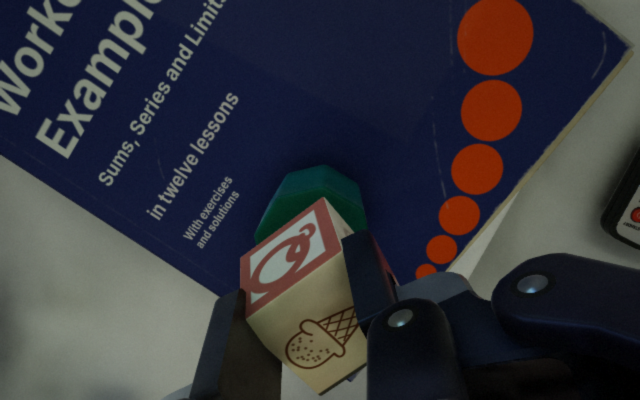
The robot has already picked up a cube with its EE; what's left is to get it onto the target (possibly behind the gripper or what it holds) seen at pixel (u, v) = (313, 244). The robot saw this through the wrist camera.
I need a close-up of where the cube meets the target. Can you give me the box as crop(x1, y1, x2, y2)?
crop(190, 130, 450, 390)
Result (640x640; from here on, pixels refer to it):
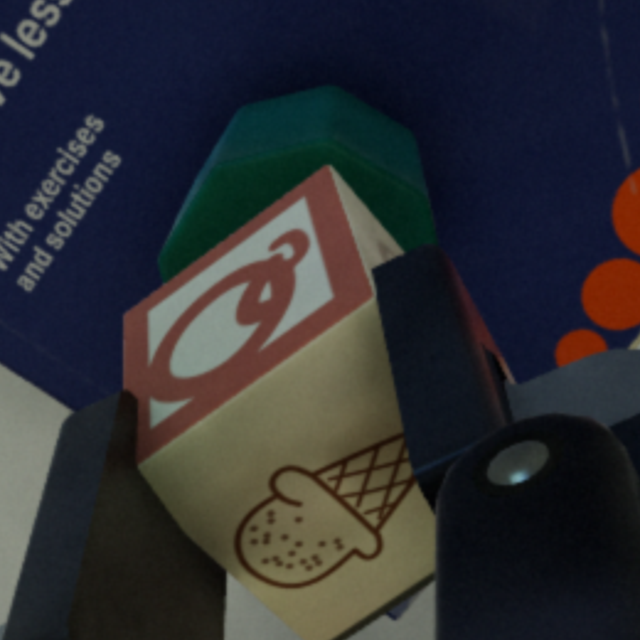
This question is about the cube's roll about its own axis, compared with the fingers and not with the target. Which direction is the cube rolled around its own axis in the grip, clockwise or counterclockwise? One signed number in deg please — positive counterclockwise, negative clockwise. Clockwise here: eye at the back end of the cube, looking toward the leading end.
11
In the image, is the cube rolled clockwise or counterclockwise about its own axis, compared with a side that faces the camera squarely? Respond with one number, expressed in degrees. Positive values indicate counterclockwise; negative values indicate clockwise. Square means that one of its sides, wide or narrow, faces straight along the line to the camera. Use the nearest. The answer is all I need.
25
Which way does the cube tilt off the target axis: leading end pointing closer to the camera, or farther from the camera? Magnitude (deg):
10° closer
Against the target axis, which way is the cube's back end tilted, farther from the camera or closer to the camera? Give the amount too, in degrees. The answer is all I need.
10° farther
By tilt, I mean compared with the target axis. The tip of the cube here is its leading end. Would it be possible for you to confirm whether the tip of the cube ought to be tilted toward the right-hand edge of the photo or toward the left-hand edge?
It ought to be tilted toward the right-hand edge.
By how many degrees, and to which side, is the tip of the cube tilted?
10° to the left
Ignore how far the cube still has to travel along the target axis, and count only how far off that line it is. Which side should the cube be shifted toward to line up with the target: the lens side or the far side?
the far side
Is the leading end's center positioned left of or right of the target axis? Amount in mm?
1.0 mm right
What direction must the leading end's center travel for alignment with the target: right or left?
Left
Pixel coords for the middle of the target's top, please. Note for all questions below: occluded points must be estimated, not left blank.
[303, 283]
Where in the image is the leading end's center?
[307, 329]
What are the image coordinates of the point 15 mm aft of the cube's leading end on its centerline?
[325, 406]
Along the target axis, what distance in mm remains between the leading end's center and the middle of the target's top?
28.1 mm
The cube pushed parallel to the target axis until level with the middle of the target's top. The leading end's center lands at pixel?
[312, 253]
